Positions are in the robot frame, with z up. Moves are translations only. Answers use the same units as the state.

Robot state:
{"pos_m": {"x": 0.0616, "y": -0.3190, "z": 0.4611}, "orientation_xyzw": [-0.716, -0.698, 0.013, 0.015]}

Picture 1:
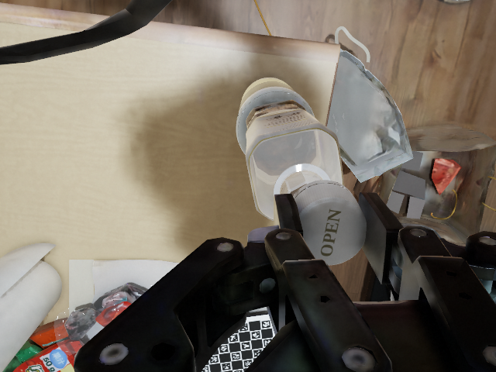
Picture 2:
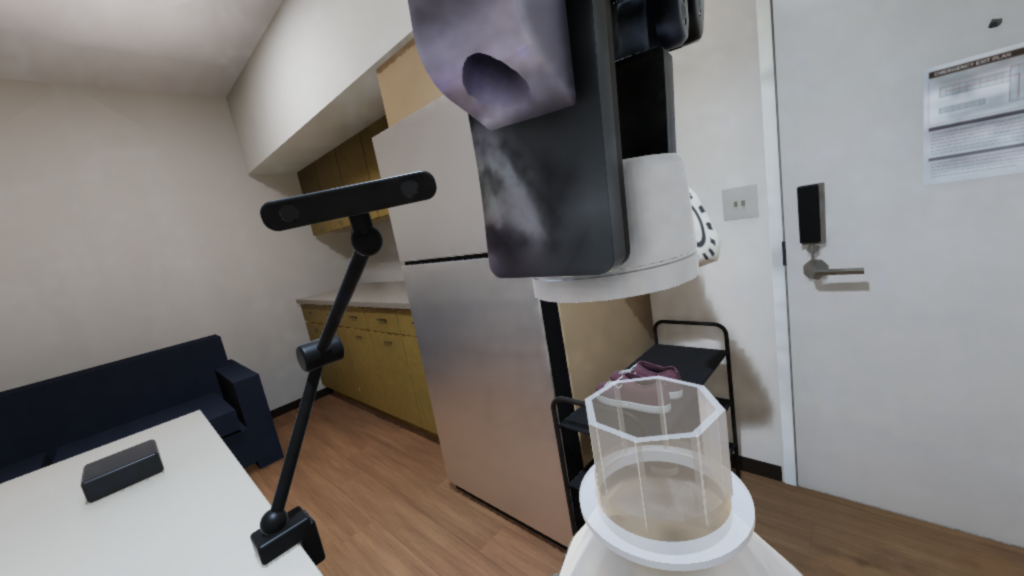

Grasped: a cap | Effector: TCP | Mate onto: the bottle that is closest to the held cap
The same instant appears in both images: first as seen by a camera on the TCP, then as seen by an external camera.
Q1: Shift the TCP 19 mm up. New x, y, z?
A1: {"x": 0.0616, "y": -0.3190, "z": 0.4801}
